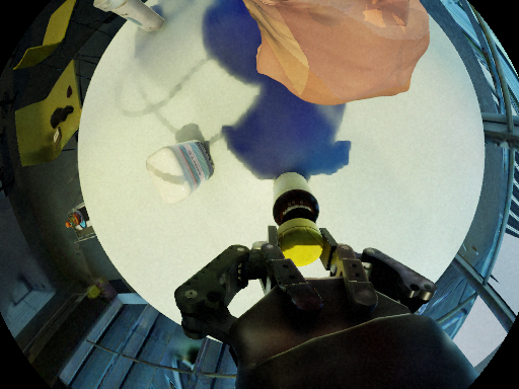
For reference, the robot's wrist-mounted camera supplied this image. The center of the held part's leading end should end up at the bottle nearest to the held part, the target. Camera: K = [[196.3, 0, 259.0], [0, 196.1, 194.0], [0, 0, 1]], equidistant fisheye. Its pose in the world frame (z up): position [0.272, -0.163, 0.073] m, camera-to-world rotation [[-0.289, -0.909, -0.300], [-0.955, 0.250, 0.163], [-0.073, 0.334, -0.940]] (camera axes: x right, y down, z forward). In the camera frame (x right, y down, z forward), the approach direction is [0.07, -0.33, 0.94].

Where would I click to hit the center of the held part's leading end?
[297, 237]

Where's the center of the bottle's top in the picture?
[298, 223]

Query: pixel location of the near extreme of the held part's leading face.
[293, 218]

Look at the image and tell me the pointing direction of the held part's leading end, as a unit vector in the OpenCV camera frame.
[0.05, -0.44, 0.90]

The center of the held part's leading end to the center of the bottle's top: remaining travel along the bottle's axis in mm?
16.7 mm

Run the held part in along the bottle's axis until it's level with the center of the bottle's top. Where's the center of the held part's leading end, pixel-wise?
[295, 227]

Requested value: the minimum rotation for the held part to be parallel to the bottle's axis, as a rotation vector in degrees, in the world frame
[1, 7, 0]

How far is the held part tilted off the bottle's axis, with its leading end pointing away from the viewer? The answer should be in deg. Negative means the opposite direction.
-6.8

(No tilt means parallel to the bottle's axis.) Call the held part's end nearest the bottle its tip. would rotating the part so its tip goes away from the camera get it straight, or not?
yes

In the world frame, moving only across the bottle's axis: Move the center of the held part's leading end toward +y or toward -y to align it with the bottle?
-y

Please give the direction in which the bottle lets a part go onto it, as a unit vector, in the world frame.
[0.00, 0.00, -1.00]

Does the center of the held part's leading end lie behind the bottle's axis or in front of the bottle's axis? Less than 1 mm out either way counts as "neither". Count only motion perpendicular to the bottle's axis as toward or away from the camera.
Behind
